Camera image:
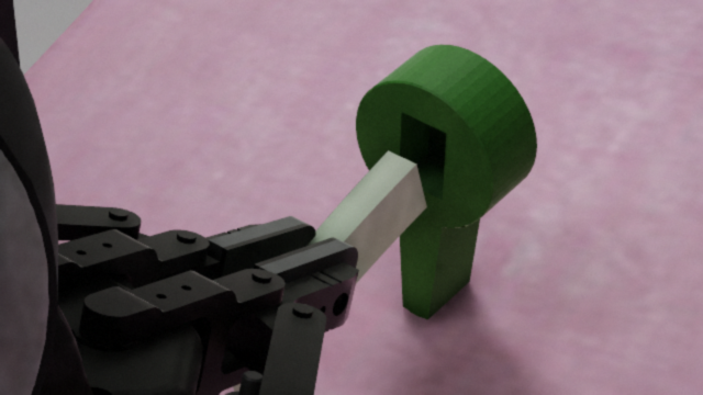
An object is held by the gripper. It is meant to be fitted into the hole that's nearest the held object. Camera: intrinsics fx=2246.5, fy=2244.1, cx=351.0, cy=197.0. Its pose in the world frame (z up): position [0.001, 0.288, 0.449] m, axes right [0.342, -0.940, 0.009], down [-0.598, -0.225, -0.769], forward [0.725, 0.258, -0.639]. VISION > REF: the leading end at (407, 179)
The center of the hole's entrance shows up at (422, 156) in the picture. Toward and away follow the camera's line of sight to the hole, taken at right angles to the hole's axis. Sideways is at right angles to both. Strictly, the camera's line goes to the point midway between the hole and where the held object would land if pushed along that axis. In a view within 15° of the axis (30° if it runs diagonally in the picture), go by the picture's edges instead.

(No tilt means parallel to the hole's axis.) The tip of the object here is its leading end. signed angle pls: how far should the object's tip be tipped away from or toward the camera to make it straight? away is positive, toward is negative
+12.9°
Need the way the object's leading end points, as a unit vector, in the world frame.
[0.92, -0.29, 0.27]
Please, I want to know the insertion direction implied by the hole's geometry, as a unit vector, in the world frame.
[0.95, -0.30, 0.00]
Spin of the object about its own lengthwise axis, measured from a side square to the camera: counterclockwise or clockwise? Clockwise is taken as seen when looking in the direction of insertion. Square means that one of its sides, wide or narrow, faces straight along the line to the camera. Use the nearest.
Counterclockwise
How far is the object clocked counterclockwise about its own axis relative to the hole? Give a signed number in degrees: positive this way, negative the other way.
+2.2
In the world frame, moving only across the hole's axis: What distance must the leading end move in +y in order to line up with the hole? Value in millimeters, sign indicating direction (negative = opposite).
+1.5
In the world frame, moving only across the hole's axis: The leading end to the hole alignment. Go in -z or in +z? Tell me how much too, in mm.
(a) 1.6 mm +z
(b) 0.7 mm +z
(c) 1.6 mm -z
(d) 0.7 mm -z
a
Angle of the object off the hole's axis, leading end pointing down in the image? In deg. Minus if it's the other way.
-8.5
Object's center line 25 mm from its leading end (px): (353, 242)
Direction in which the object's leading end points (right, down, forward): [0.59, -0.69, 0.42]
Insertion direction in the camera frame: [0.61, -0.50, 0.62]
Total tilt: 15.4 deg
